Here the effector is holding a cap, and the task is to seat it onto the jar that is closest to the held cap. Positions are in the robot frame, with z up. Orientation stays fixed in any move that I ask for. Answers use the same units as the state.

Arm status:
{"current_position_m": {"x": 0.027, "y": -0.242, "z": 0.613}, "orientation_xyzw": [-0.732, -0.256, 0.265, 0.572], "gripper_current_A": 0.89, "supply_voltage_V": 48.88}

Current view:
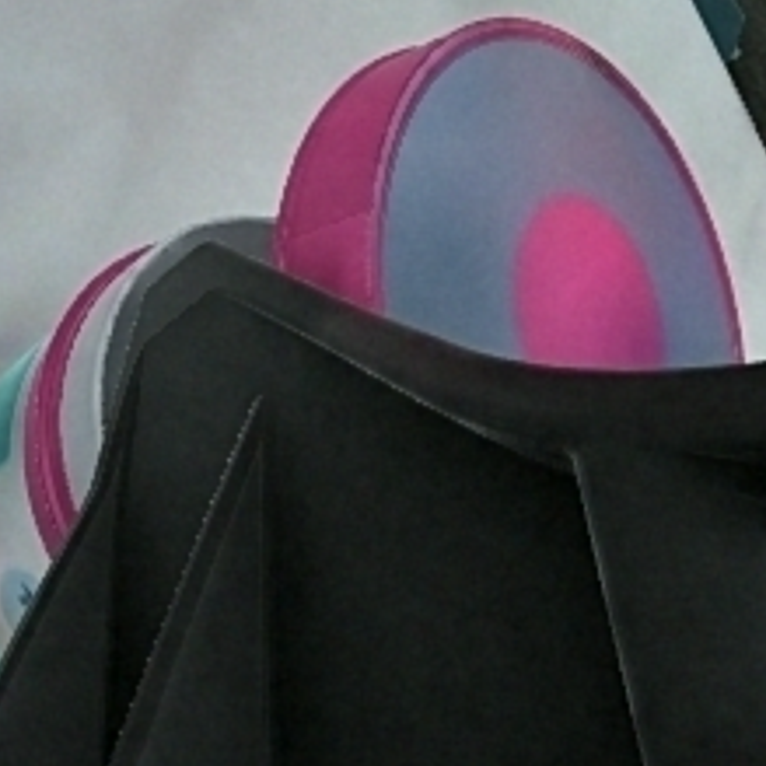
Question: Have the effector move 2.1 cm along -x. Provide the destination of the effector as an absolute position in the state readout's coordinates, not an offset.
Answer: {"x": 0.006, "y": -0.242, "z": 0.613}

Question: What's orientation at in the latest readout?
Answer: [-0.732, -0.256, 0.265, 0.572]

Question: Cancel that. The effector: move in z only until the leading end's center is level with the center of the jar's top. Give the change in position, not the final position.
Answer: {"x": 0.000, "y": 0.000, "z": -0.039}
